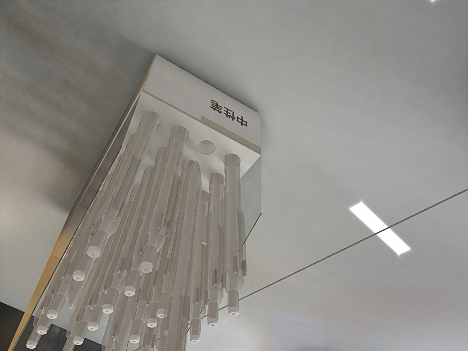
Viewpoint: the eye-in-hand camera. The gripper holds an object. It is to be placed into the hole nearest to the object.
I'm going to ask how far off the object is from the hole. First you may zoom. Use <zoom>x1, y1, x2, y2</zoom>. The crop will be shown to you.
<zoom>130, 110, 230, 210</zoom>
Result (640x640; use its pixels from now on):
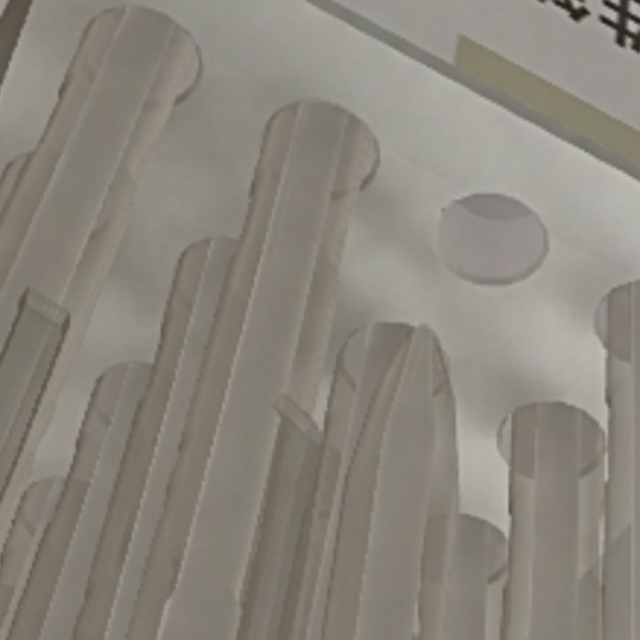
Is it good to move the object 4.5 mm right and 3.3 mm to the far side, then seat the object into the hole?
Yes. It's already straight, so go ahead.
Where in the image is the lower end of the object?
[423, 324]
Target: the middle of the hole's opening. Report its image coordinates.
[489, 239]
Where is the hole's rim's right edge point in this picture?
[543, 248]
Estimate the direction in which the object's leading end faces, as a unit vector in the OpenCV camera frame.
[0.01, -0.67, 0.75]
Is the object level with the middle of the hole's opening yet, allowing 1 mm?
No
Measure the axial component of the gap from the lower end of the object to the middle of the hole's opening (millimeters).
16.6 mm
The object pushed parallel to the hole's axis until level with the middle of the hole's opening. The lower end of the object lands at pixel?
[444, 202]
